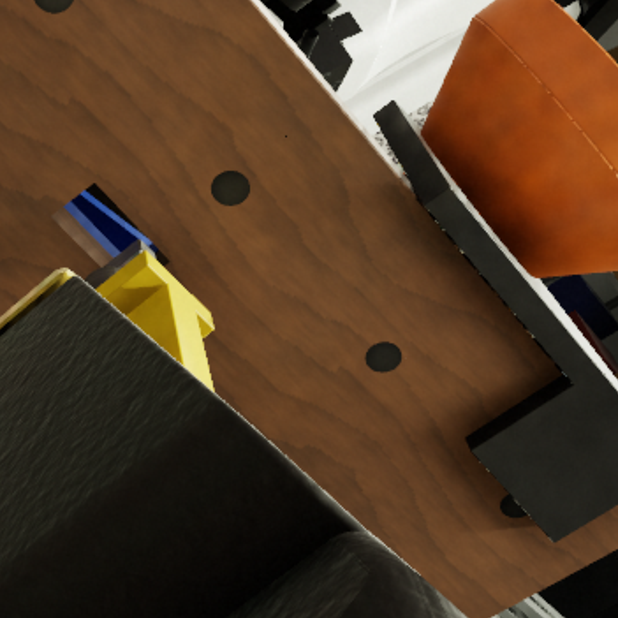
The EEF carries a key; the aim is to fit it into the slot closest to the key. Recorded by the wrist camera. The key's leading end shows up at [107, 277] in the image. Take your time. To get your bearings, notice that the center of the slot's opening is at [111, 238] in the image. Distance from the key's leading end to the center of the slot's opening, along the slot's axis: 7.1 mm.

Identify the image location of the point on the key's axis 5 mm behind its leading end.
[109, 295]
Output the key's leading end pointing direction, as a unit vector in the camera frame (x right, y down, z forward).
[-0.11, -0.36, 0.93]
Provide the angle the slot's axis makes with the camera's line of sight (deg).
29.9
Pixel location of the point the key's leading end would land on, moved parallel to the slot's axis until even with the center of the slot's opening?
[111, 253]
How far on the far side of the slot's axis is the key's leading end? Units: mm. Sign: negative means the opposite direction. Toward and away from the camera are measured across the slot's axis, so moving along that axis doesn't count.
2.6
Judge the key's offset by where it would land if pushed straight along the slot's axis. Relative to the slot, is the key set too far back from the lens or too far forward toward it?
Too far back from the lens, 2.6 mm.
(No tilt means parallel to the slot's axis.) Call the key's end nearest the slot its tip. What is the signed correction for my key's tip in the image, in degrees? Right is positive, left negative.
7.1°
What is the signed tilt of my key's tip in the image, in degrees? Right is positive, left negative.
-7.1°
